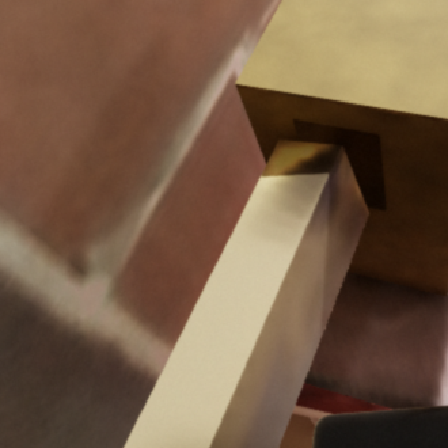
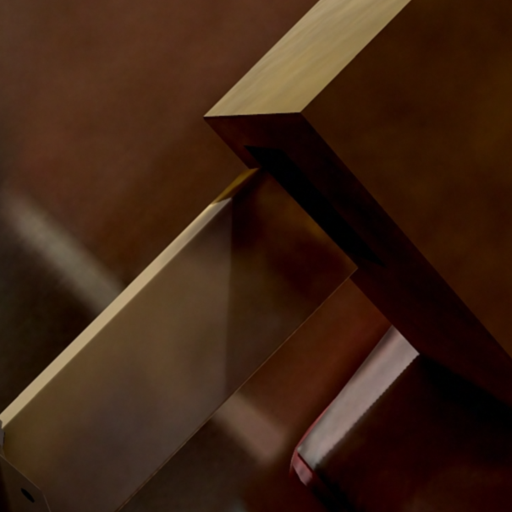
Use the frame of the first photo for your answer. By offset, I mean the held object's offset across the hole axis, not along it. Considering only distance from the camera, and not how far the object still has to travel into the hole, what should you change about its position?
Move it closer to the camera

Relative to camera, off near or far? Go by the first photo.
Far

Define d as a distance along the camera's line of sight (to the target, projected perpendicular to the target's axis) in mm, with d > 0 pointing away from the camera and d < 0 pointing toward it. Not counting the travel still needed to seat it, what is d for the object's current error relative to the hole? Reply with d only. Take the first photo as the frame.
3.0

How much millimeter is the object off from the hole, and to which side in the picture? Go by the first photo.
3.3 mm to the left

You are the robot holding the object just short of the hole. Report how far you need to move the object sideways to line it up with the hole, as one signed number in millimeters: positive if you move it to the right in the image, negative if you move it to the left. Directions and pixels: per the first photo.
+3.3 mm

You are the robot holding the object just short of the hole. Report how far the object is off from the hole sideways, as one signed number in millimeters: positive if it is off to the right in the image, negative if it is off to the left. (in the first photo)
-3.3 mm

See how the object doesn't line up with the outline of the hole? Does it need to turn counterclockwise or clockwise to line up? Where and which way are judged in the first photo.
clockwise

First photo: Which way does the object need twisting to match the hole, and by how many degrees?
Clockwise, 10°

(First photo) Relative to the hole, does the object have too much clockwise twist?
No.
